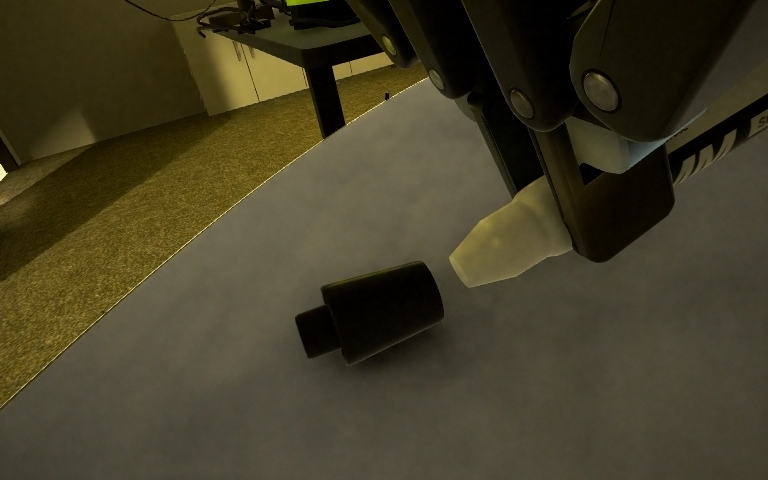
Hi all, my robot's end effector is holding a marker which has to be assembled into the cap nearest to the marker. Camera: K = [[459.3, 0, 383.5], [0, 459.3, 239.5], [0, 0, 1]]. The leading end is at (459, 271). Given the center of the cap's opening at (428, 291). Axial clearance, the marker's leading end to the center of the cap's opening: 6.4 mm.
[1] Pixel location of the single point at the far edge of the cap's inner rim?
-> (421, 293)

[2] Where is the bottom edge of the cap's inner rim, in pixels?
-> (439, 321)

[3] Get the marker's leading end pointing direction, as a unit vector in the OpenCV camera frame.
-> [-0.86, 0.51, -0.09]

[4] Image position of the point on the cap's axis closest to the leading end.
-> (453, 281)

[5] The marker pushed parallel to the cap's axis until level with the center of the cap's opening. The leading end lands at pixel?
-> (433, 281)

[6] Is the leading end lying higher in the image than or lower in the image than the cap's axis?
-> higher

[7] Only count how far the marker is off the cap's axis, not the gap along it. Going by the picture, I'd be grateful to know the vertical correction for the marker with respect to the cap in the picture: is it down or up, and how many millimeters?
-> Down, 1.6 mm

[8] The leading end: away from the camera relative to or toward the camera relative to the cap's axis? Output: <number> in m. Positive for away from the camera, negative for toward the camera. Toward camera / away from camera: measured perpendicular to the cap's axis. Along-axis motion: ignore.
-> -0.0066

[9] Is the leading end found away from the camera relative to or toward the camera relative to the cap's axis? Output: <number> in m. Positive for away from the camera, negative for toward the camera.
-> -0.0066

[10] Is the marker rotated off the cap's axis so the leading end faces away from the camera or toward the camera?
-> away

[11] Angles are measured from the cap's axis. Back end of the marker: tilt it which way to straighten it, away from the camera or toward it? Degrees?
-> Away from the camera, 7.6°

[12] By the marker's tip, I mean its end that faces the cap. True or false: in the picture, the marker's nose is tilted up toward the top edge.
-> False

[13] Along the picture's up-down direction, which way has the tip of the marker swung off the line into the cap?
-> Downward
